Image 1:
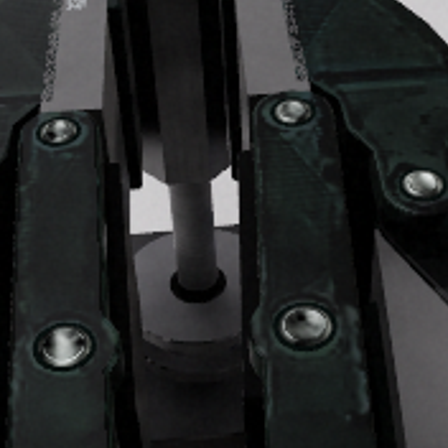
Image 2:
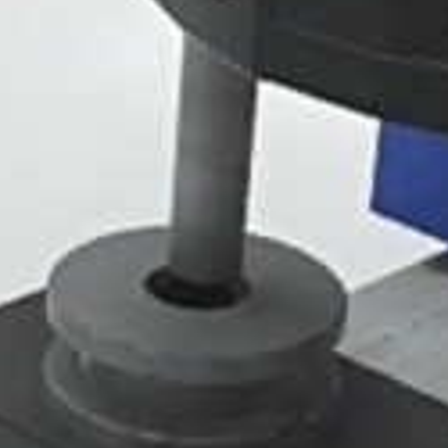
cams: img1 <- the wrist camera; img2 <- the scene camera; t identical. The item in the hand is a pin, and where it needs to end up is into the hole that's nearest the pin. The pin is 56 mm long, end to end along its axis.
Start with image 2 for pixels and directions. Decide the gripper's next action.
It's lined up and straight, so slide it straight in.
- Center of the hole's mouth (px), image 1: (197, 282)
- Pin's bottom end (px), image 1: (198, 280)
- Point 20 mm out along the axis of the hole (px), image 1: (188, 185)
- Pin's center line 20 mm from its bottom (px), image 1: (189, 182)
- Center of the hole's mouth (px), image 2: (197, 286)
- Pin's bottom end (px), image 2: (203, 276)
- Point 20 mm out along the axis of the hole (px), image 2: (214, 45)
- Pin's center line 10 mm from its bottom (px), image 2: (213, 158)
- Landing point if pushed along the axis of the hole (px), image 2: (203, 288)
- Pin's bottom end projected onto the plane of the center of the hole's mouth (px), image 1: (198, 285)
